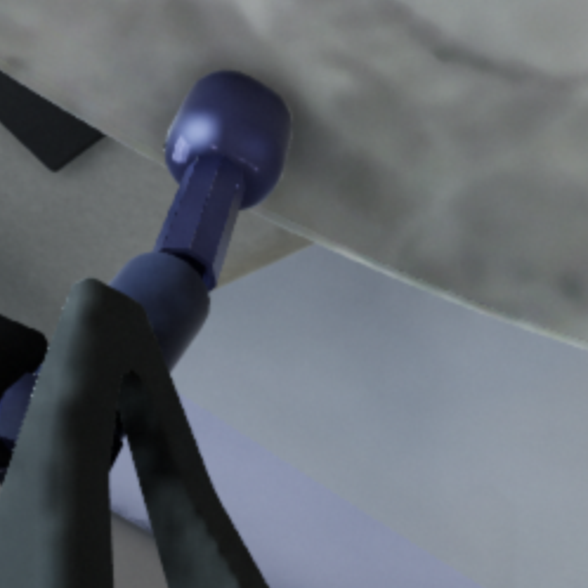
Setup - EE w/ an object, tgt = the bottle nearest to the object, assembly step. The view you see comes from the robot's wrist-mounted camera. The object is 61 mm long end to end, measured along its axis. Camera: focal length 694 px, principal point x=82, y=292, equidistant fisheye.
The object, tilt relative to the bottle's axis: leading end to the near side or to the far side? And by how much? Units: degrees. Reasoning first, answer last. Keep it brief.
If it were straight, the object would be seen about 48° from end-on
It's seen about 38° from end-on
Its tail end leans 48 - 38 = 10° to the near side, so its leading end points to the far side
Answer: Far side, 10°
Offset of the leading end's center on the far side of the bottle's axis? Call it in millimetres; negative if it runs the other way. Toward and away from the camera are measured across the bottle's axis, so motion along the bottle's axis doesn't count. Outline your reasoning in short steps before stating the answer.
Leading end at x=163, y=295, bottle at x=181, y=274
Gap along the axis ≈ 9.8 mm
Pushed straight on, it lands at x=176, y=264
Its miss has a component of 7.6 px to the near side
Scale that way ≈ 3.22 px/mm
Offset = 7.6 / 3.22 = 2.4 mm
Answer: -2.4
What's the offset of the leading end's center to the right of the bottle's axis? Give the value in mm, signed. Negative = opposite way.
-1.8
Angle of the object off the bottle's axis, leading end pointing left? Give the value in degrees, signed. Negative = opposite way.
-9
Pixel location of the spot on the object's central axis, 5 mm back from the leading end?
x=154, y=307
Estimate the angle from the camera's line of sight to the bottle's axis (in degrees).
46°
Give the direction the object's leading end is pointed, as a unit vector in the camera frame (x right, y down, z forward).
[0.47, -0.49, 0.74]
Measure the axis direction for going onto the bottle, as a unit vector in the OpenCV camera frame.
[0.35, -0.69, 0.64]
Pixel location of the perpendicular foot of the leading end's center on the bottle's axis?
x=169, y=305
